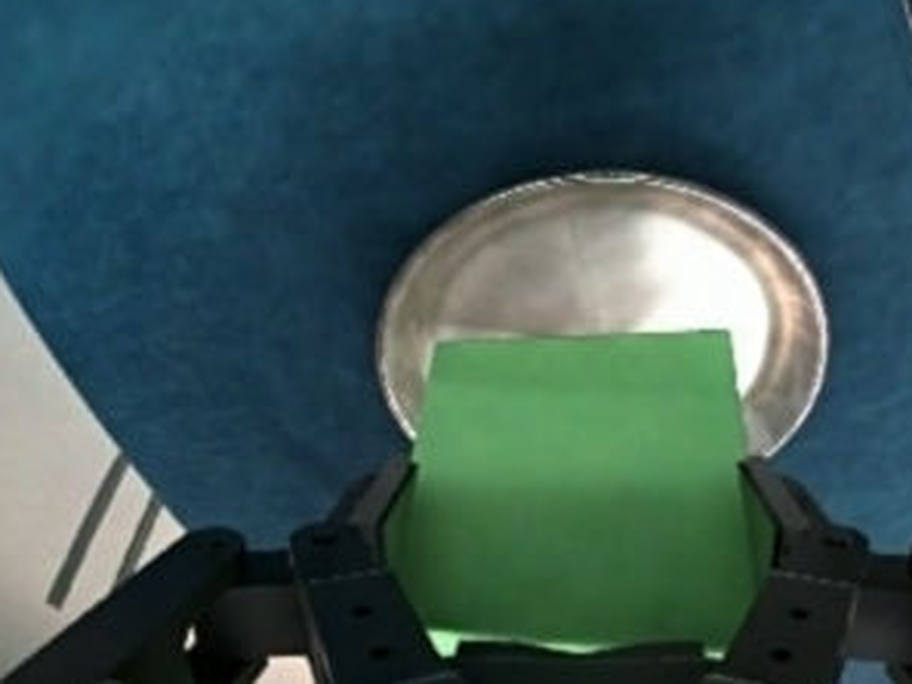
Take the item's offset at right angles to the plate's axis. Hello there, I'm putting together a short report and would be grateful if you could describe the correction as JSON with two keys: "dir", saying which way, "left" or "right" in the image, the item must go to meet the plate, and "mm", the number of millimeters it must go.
{"dir": "right", "mm": 6.3}

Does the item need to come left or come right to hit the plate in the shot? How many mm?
Right, 6.3 mm

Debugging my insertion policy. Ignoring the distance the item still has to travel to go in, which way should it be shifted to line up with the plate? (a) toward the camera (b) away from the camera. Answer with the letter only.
b

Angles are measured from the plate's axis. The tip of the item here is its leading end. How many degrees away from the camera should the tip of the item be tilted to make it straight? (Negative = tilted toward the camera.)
3°

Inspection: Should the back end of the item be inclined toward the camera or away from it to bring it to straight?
The back end should be inclined 3° toward the camera.

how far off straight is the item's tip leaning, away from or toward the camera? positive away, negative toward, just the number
-3°
